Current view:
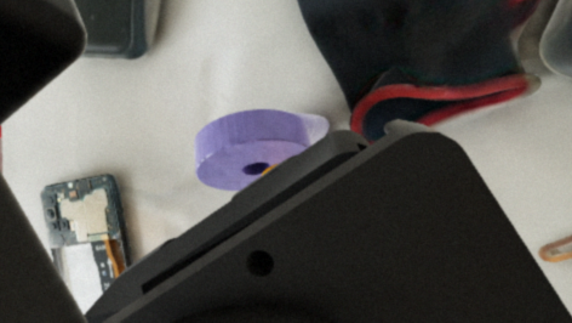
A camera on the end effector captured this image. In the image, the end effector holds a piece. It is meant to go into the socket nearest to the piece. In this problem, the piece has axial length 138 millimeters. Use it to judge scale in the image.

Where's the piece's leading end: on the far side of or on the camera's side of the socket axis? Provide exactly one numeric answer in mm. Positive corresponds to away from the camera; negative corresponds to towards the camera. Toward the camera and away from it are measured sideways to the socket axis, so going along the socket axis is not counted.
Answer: -3.5
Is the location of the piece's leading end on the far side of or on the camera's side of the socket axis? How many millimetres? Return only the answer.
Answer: camera's side, 3.5 mm
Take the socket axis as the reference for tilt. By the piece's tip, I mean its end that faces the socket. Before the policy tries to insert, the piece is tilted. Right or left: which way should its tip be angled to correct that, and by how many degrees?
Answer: Right, 16 degrees
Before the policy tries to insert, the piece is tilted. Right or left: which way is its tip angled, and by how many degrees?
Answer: Left, 16 degrees
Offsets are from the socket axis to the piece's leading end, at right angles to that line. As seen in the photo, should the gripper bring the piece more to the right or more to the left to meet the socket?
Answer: It should bring it more to the left.
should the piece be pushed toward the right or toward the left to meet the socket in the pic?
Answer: toward the left
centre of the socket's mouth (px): (256,168)
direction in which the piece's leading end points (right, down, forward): [-0.44, -0.80, 0.41]
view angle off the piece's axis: 67°
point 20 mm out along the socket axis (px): (262,210)
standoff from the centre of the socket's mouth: 3.0 mm
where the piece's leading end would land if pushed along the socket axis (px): (270,163)
